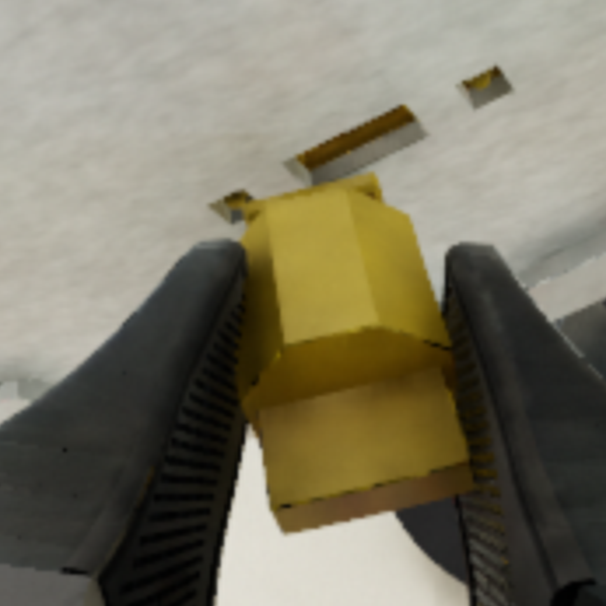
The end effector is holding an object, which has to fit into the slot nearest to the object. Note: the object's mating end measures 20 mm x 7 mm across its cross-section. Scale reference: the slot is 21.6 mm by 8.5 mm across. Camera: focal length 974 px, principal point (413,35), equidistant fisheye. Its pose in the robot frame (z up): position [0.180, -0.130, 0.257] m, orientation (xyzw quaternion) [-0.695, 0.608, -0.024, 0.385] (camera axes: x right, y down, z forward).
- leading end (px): (312,201)
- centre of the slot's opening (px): (356,150)
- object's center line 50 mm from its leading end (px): (371,482)
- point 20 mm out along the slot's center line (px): (377,253)
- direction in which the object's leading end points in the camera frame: [-0.20, -0.48, 0.85]

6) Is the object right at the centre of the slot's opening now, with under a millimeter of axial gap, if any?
no
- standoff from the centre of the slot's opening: 12.7 mm
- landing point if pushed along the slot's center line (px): (302,136)

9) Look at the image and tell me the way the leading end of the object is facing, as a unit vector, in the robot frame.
[0.77, 0.59, -0.24]

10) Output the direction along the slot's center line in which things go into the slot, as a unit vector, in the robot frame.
[0.86, 0.50, -0.04]

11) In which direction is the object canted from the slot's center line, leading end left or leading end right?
left

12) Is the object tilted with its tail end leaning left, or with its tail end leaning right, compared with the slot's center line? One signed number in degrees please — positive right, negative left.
+2

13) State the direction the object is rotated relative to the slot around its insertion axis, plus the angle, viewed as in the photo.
clockwise, 21°

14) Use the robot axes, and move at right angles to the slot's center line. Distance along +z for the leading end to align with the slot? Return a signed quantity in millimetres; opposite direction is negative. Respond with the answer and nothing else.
-8.3

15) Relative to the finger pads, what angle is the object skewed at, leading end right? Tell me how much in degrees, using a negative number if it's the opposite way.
-9

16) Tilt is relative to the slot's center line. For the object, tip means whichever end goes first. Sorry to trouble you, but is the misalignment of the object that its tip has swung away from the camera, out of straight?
Yes

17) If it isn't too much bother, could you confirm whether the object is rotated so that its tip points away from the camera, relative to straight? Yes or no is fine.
Yes

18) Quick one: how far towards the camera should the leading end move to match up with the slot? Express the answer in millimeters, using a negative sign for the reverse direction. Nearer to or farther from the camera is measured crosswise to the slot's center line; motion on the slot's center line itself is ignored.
-5.6
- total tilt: 14 deg
